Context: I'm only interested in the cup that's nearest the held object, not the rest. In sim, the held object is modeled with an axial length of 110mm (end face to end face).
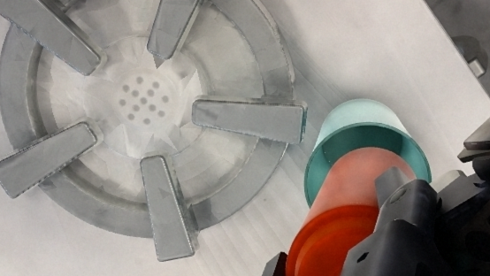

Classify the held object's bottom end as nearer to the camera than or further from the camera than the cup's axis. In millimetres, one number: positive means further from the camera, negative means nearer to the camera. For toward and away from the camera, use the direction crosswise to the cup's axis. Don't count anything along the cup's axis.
0
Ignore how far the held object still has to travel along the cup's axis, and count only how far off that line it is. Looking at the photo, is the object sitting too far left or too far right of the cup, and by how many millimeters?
Too far right, 1 mm
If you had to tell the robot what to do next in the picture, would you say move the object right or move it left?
I'd say move it left.
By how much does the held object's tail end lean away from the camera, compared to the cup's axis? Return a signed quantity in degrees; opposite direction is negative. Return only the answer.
-5.6
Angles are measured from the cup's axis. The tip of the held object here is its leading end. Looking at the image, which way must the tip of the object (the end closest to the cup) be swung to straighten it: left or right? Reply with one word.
left
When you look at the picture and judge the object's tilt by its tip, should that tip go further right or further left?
The tip should go further left.
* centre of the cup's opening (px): [367, 184]
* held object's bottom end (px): [371, 193]
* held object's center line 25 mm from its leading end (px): [368, 211]
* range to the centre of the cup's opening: 25.9 cm
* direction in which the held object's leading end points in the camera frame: [0.10, -0.15, 0.98]
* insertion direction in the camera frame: [0.01, -0.23, 0.97]
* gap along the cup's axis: 11 mm
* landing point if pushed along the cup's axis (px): [370, 184]
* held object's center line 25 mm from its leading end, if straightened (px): [375, 218]
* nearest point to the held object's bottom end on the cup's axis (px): [369, 194]
